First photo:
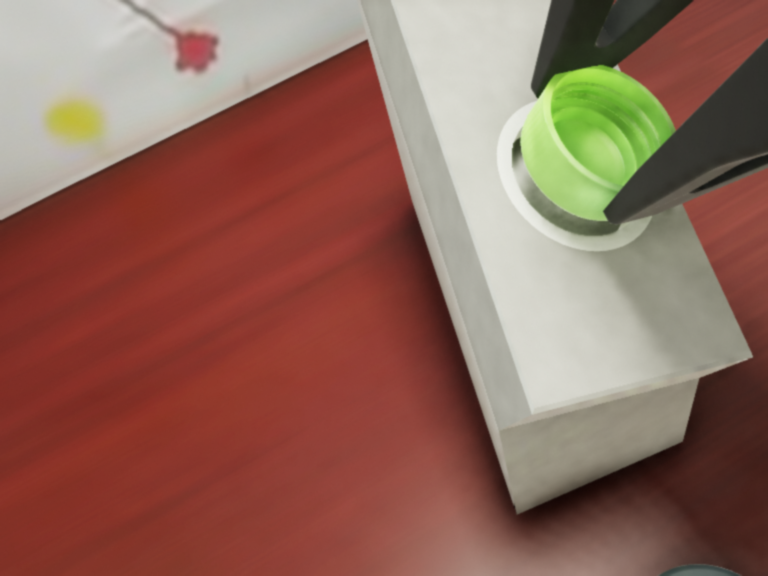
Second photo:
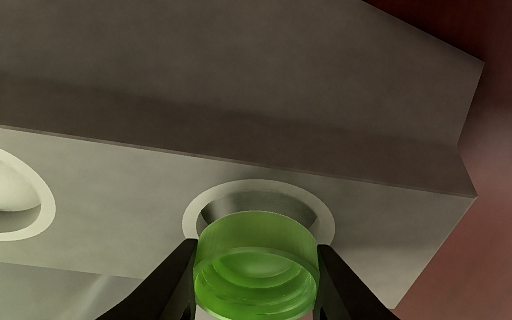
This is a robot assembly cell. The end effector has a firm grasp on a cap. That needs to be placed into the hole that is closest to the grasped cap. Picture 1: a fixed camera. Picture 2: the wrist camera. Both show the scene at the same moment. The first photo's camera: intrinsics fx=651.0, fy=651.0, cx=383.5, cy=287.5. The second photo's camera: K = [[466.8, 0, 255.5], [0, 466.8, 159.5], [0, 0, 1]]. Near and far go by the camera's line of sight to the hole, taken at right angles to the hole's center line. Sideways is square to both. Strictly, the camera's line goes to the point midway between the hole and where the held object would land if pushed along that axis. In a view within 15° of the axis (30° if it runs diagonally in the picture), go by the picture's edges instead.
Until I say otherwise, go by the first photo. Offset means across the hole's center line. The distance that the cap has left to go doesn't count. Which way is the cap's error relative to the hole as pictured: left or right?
Left
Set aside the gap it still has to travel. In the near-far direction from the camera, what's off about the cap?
It's too near the camera.
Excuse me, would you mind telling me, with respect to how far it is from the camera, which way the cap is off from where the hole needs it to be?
Too near the camera
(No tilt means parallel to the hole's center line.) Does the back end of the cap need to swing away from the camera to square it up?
No
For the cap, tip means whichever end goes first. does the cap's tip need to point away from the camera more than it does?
yes
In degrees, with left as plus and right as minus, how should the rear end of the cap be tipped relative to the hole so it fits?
+2°
